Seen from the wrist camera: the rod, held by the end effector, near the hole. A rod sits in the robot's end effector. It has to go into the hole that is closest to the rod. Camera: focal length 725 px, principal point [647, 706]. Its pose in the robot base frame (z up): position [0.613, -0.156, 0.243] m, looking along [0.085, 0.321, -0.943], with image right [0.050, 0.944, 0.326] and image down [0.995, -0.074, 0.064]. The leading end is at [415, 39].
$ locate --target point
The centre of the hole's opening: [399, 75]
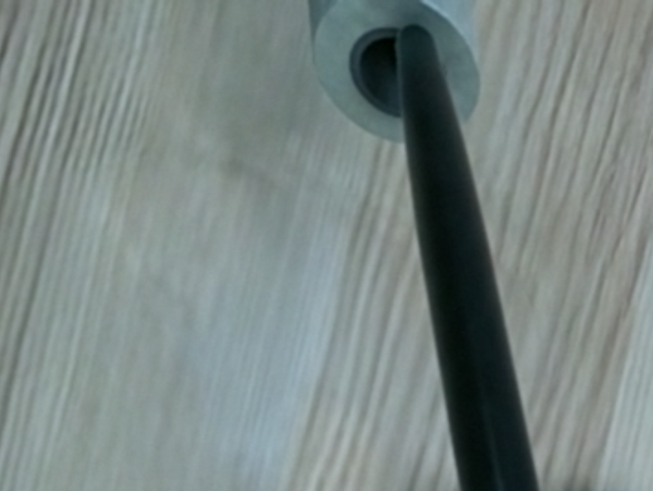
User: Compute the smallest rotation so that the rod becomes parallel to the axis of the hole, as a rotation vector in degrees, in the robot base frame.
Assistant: [0, 14, -2]
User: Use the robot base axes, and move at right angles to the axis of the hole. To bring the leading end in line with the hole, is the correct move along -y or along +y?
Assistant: -y
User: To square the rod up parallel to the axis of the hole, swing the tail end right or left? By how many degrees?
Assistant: left, 3°
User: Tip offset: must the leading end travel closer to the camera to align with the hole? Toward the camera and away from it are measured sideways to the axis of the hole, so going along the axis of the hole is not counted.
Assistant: no
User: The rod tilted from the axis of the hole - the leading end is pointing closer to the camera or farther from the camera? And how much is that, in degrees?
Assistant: farther, 13°
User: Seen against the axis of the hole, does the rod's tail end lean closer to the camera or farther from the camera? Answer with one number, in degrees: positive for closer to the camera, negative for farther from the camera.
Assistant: 13
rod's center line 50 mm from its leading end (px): [450, 230]
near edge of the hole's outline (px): [395, 37]
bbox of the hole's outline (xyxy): [358, 37, 438, 110]
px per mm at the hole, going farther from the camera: 4.9
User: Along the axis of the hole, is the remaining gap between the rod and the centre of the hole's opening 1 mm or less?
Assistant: yes
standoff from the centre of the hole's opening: 0.5 mm
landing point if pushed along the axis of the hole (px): [415, 37]
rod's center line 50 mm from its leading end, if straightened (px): [437, 285]
